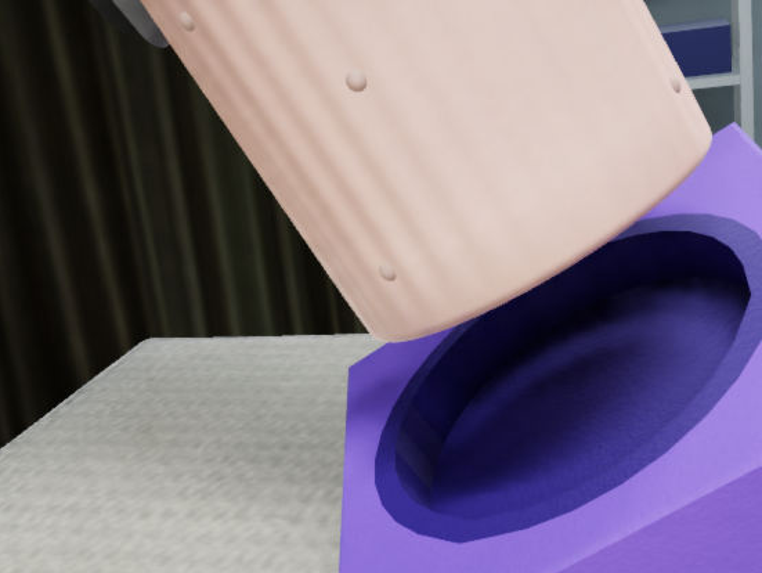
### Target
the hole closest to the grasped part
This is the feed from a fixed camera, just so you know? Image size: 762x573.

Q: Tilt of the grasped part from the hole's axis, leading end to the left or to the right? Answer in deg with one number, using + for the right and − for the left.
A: -5
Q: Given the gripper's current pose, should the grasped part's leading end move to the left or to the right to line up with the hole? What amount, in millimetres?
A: Left, 11.3 mm
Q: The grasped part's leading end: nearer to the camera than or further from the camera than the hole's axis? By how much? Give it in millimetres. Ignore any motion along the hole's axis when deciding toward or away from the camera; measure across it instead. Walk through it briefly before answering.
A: Leading end at [536, 238], hole at [557, 364]
Gap along the axis ≈ 23.4 mm
Pushed straight in, it lands at [598, 324]
Its miss has a component of 8.7 px further from the camera
Scale that way ≈ 2.42 px/mm
Offset = 8.7 / 2.42 = 3.6 mm
Answer: Further, 3.6 mm
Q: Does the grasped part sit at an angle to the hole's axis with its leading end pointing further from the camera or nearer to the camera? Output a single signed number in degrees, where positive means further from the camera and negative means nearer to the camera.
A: -12
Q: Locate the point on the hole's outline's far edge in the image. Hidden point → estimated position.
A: [510, 293]
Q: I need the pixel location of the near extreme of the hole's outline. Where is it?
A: [623, 463]
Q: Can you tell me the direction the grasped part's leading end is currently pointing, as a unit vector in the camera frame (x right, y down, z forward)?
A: [0.54, 0.82, 0.16]
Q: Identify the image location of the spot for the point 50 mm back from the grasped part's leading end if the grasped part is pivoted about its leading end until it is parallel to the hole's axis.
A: [385, 30]
